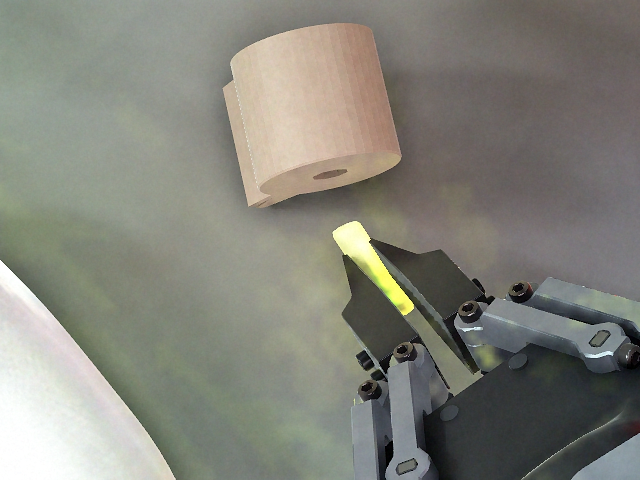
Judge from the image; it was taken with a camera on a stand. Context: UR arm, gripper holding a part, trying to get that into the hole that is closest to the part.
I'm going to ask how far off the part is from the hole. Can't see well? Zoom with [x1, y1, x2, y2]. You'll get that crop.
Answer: [220, 110, 480, 370]
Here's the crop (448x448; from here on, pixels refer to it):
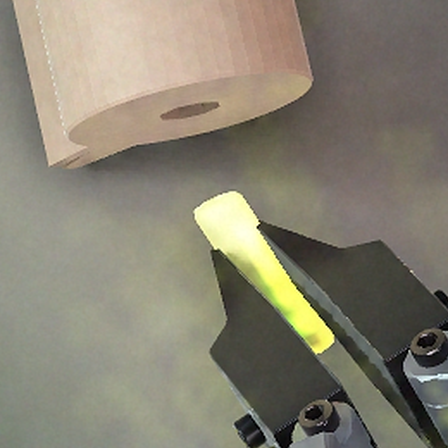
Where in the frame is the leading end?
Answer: (211, 199)
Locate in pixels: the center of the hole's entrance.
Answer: (189, 111)
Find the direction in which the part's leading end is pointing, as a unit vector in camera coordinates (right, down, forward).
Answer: [-0.55, -0.83, -0.07]
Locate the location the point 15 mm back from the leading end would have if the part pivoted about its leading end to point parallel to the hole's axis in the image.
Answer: (231, 289)
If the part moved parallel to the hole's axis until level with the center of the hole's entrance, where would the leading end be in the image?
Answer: (189, 102)
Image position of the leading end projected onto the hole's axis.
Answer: (211, 206)
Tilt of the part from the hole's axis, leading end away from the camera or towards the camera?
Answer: Towards
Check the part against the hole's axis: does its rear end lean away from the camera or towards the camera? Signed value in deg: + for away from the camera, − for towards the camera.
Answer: 14
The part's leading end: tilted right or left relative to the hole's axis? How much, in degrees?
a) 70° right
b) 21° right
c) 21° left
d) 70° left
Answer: c
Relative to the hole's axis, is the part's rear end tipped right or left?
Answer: Right
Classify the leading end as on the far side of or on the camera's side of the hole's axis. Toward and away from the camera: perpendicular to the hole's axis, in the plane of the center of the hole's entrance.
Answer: Camera's side
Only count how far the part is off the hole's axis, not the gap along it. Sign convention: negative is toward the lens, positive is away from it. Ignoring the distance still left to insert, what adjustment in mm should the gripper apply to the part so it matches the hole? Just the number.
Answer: 6.3
